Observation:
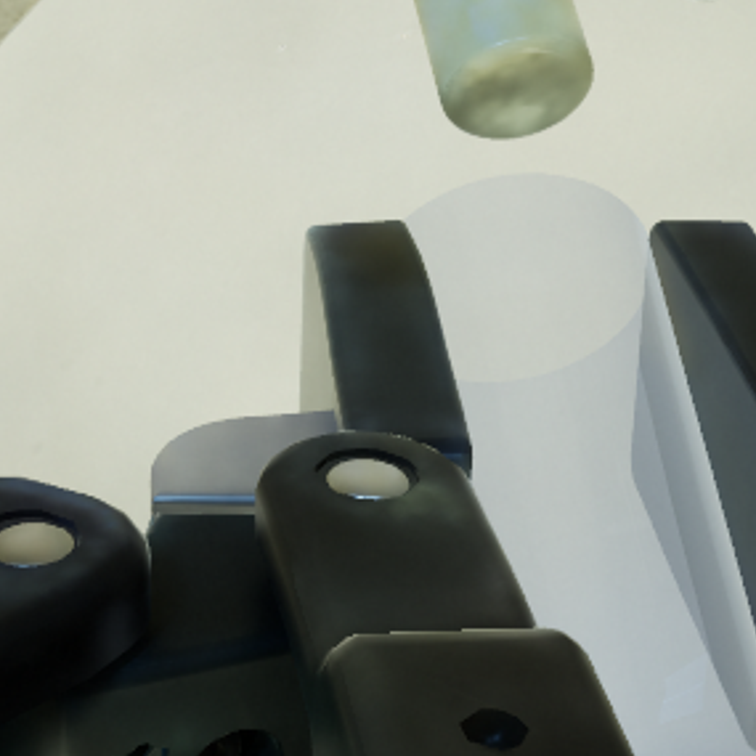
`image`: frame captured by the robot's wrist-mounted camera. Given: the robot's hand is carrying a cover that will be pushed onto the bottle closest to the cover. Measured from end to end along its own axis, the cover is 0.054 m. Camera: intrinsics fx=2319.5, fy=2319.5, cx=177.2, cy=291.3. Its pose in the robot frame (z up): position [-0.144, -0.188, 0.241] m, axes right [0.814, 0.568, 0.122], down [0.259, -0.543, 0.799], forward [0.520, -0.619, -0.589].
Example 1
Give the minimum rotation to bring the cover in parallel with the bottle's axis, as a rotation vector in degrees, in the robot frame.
[6, 10, 0]
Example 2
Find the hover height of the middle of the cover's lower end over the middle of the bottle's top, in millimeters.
15.5
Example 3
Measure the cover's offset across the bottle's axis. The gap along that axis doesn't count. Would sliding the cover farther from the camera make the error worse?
Yes
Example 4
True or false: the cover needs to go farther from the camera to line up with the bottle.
False
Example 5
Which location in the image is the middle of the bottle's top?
[520, 96]
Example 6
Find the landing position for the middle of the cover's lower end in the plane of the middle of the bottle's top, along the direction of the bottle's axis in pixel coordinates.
[468, 123]
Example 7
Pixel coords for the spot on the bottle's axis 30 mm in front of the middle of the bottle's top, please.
[610, 419]
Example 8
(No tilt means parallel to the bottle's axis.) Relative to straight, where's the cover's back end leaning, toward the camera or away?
It's leaning toward the camera.
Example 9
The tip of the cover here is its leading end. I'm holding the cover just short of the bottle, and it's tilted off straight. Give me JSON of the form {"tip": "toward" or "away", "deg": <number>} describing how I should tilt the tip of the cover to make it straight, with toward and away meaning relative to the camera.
{"tip": "toward", "deg": 11.5}
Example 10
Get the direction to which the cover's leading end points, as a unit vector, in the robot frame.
[0.17, -0.11, -0.98]
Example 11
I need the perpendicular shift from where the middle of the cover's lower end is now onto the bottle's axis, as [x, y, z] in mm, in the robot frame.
[1.6, 4.4, 0.0]
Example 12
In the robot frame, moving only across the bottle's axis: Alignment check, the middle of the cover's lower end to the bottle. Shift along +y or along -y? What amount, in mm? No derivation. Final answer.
4.4 mm +y
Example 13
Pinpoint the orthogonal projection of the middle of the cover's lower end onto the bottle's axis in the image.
[564, 254]
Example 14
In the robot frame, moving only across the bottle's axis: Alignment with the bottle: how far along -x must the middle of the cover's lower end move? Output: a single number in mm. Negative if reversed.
-1.6
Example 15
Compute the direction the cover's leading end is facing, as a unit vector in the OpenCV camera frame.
[-0.05, -0.68, 0.73]
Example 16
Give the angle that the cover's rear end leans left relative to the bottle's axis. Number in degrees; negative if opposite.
1.0
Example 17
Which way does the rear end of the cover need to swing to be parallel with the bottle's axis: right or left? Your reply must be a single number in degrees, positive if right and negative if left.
1.0
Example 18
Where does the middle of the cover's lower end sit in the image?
[509, 281]
